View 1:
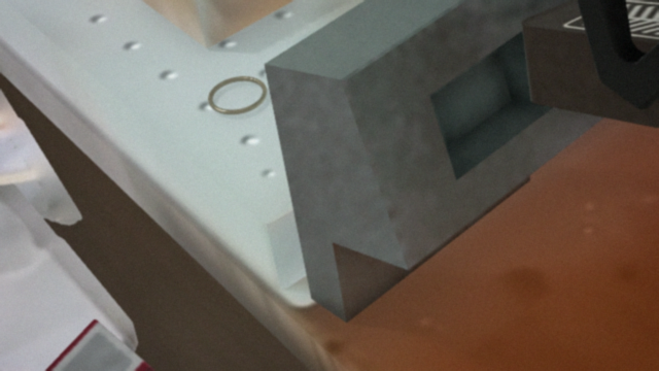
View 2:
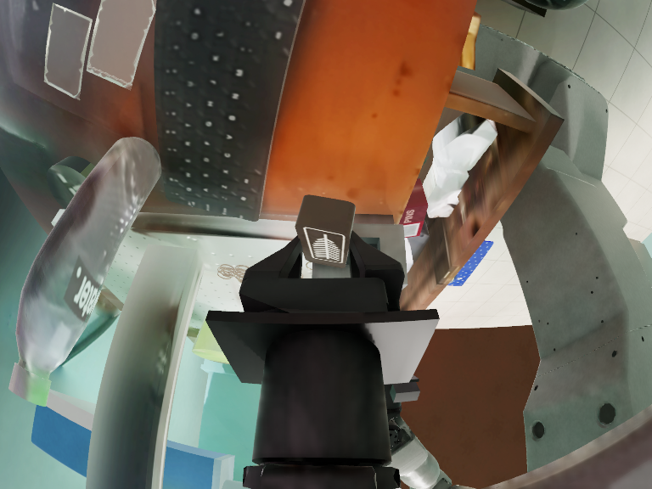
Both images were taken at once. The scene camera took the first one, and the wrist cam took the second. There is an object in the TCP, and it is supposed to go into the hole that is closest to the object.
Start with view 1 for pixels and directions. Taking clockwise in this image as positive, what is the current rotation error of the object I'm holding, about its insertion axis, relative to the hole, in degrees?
+11°
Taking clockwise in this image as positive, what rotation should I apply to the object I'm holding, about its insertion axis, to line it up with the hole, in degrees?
-11°
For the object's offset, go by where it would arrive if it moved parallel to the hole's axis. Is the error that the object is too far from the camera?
Yes
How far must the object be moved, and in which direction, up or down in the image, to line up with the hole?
18 mm down
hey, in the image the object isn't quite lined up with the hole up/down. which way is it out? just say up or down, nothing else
up
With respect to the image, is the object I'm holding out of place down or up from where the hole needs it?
up
